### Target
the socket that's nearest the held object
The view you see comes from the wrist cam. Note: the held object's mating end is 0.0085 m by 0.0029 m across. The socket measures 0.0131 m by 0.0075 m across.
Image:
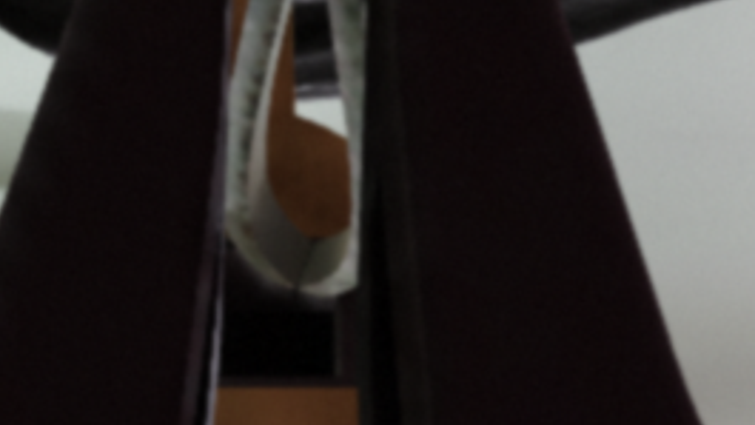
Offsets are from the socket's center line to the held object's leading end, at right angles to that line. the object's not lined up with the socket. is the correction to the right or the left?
to the left
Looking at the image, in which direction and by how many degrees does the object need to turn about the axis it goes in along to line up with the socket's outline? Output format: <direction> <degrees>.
counterclockwise 19
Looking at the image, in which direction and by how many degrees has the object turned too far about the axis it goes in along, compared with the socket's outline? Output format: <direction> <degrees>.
clockwise 19
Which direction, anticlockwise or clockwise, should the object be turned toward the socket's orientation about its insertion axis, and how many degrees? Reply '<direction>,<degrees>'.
anticlockwise,19
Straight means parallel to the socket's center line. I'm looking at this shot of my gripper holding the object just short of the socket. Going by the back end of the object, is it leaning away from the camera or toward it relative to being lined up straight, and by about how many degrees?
Away from the camera, 7°
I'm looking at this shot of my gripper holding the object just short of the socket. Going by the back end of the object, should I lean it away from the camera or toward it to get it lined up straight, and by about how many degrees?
Toward the camera, 7°
